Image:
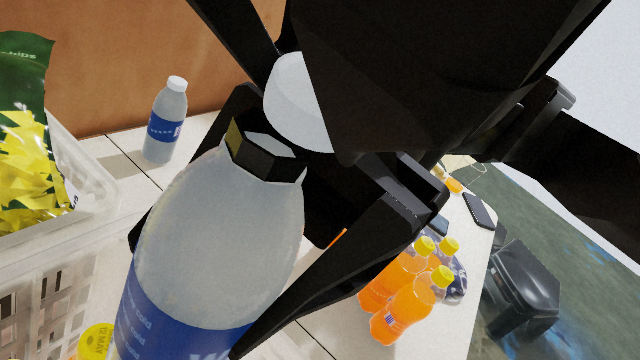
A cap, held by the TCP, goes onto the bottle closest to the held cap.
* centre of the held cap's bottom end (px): (312, 114)
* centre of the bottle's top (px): (276, 132)
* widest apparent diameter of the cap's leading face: 103 px
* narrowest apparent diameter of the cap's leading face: 62 px
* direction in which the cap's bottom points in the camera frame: [-0.35, 0.61, 0.71]
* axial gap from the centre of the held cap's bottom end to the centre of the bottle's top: 6 mm
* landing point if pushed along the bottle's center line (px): (303, 131)

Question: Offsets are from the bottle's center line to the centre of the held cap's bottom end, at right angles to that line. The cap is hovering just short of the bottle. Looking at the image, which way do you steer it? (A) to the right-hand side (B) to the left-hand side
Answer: B

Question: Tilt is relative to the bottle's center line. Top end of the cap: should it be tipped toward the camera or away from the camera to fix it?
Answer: away

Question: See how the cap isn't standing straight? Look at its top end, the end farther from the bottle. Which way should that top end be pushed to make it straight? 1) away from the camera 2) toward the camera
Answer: 1

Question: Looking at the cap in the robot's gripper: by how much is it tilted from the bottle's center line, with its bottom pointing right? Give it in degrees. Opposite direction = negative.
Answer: +4

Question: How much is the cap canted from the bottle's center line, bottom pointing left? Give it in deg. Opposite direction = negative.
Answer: -4

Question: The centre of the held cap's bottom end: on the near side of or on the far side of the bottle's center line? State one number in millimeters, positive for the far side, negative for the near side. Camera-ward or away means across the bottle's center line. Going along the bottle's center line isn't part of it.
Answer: +8

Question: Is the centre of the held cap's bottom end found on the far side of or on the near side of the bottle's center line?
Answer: far side
